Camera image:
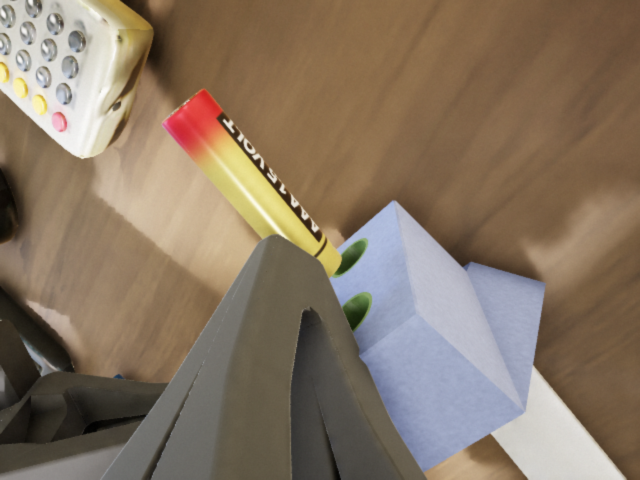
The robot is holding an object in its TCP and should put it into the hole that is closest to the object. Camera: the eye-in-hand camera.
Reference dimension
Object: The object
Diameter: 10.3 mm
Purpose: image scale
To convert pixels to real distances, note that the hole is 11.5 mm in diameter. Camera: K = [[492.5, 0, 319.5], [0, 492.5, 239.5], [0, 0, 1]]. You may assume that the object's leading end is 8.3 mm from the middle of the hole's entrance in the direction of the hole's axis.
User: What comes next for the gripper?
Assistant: Tilt the object's back end 7° toward the bottom of the picture and 8° further from the camera, pivoting on its leading end. Shift the object 3.6 mm toward the bottom of the picture and 5.4 mm nearer to the camera. Then slide it straight in.
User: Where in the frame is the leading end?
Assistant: [325, 273]
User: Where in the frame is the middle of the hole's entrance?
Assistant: [348, 317]
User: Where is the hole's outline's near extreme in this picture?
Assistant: [357, 325]
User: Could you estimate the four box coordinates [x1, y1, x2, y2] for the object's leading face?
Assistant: [306, 256, 344, 291]
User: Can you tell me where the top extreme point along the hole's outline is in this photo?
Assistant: [366, 296]
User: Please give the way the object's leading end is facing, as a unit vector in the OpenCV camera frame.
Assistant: [0.59, 0.71, 0.39]
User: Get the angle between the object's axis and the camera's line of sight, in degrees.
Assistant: 64°
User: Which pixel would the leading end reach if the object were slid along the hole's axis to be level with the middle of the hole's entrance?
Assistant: [352, 297]
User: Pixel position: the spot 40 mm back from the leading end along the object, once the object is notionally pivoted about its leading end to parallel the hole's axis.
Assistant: [177, 143]
